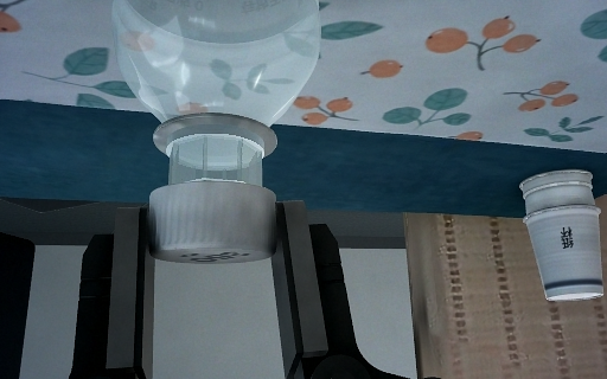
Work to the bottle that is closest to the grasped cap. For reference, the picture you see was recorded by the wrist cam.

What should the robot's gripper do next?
Swing the grasped cap's rear end 5° towards the camera, pivoting on its leading end. Shift the grasped cap 10.1 mm away from the camera. Then guide it straight on.
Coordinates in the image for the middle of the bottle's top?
(214, 194)
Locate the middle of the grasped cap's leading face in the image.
(213, 196)
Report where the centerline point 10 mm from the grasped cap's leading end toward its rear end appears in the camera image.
(213, 237)
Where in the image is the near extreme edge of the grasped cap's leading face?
(214, 180)
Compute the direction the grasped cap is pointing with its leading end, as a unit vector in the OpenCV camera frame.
[-0.03, -0.97, 0.24]
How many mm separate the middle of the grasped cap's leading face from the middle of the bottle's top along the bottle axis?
4.0 mm
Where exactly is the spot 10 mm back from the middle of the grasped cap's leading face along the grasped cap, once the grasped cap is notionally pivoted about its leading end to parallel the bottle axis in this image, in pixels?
(212, 237)
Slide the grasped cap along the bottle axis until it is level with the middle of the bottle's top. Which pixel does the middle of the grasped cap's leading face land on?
(214, 180)
